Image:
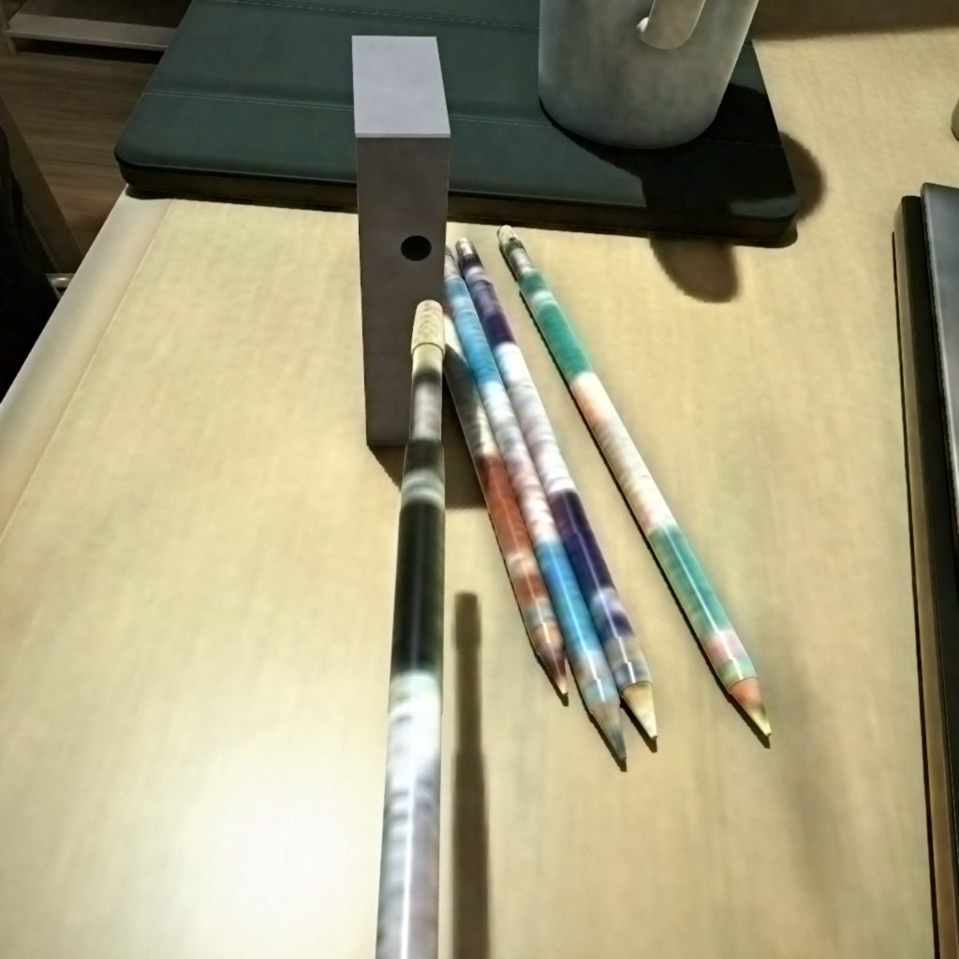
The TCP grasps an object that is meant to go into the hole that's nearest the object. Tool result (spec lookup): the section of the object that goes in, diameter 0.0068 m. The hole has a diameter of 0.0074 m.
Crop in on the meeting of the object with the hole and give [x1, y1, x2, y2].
[300, 150, 570, 420]
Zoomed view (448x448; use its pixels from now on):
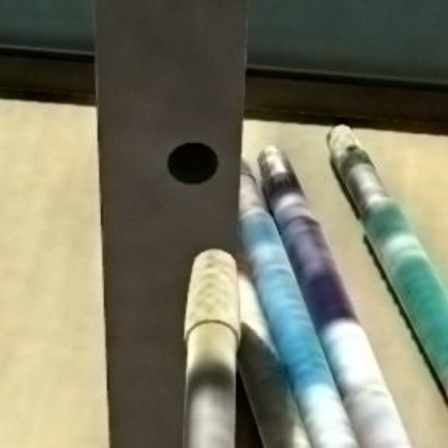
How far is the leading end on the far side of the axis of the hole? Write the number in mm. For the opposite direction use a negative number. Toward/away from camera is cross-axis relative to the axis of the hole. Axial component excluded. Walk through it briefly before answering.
Leading end at (214, 264), hole at (192, 163)
Gap along the axis ≈ 31.0 mm
Pushed straight in, it lands at (200, 119)
Its miss has a component of 43.5 px closer to the camera
Scale that way ≈ 5.91 px/mm
Offset = 43.5 / 5.91 = 7.4 mm
=> -7.4
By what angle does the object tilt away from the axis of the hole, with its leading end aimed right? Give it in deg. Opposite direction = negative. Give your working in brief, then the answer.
Leading end at (214, 264)
20 mm back along its center line: (211, 366)
If it were straight, that would be at (226, 374)
The difference has a component of 13.9 px left
At about 8.39 px/mm, that's 13.9 / 8.39 = 1.7 mm
Its rear end leans asin(1.7 / 20) = 5° that way, so its leading end points right
=> 5
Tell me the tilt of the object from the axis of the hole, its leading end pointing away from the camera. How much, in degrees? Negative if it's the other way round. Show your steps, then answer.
Leading end at (214, 264)
20 mm back along its center line: (211, 366)
If it were straight, that would be at (226, 374)
The difference has a component of 8.5 px closer to the camera
At about 6.09 px/mm, that's 8.5 / 6.09 = 1.4 mm
Its rear end leans asin(1.4 / 20) = 4° that way, so its leading end points farther from the camera
=> 4
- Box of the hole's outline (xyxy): [166, 142, 218, 184]
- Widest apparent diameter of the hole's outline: 52 px
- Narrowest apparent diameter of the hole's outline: 42 px
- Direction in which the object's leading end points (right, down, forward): [-0.01, -0.73, 0.69]
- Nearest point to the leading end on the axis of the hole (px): (206, 309)
